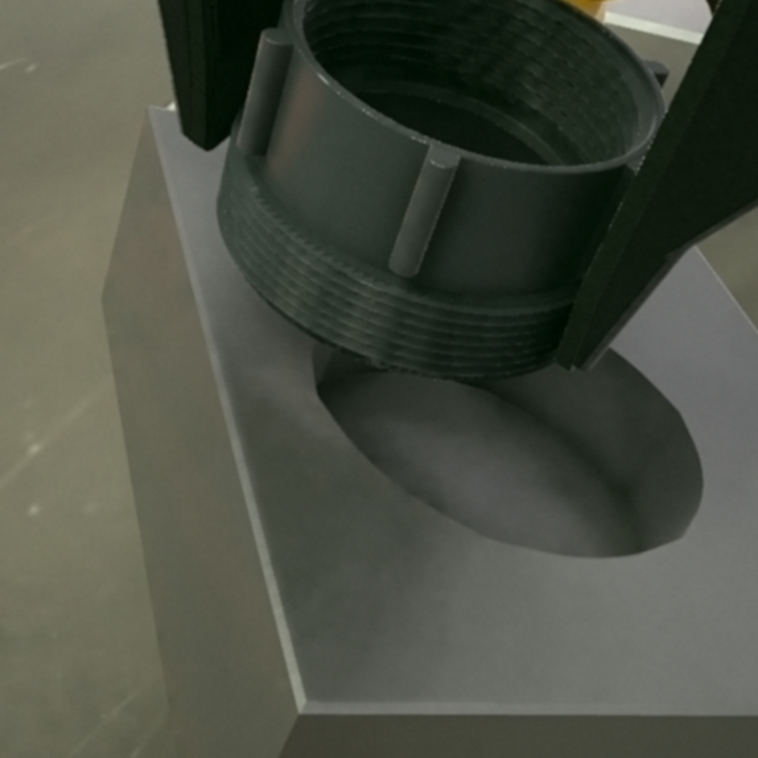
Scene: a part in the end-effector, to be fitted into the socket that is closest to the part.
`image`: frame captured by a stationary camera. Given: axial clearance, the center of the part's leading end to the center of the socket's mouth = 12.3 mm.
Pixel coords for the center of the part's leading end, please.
(408, 250)

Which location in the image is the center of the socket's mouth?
(510, 404)

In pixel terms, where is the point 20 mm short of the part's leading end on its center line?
(451, 132)

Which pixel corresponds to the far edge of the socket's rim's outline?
(545, 308)

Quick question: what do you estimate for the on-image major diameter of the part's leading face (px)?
389 px

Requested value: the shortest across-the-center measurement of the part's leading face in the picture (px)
224 px

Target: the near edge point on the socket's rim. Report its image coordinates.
(466, 529)

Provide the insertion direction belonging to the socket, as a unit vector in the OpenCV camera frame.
[-0.30, 0.72, 0.63]

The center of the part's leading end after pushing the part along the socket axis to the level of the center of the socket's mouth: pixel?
(380, 318)

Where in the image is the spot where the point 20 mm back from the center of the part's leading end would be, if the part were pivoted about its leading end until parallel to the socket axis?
(459, 127)

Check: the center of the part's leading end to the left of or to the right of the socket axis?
left

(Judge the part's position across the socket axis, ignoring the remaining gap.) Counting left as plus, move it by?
-22.9 mm

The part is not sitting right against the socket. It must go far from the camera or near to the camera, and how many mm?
Near to the camera, by 6.8 mm.

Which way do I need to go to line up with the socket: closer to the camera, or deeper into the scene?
Closer to the camera.

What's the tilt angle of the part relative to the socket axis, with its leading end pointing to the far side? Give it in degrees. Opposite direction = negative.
7

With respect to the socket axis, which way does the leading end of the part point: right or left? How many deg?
right, 2°

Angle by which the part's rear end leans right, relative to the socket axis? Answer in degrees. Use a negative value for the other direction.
-2
